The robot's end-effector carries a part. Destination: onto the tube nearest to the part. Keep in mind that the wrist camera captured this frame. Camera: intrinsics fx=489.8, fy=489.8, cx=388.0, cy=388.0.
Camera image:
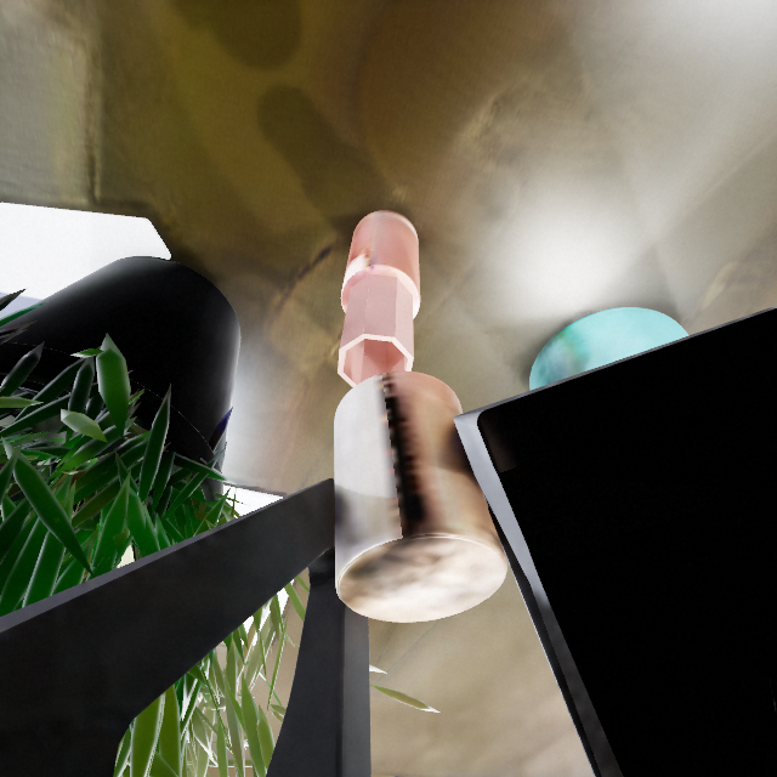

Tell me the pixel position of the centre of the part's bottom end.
[398, 419]

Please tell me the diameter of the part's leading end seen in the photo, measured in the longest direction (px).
127

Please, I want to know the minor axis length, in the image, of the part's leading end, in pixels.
91

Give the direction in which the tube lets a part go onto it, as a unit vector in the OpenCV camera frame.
[0.03, -0.65, 0.76]

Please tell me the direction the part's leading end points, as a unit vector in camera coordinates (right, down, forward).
[-0.09, -0.65, 0.76]

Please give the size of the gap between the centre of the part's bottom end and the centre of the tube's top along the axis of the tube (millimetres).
29.9

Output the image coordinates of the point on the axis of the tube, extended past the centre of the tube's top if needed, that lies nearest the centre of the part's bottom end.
[368, 450]

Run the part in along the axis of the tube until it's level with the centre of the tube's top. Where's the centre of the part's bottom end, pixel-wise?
[399, 335]

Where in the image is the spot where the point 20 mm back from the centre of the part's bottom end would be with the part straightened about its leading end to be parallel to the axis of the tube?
[396, 499]

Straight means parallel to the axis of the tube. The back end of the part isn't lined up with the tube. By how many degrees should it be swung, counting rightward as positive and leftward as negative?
-7°

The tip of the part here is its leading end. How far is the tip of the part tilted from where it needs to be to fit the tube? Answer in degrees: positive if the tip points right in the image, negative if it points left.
-7°

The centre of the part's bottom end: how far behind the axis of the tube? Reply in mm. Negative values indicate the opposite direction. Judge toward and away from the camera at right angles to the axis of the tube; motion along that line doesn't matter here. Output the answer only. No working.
-9.9

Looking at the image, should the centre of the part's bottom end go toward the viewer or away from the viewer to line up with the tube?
away
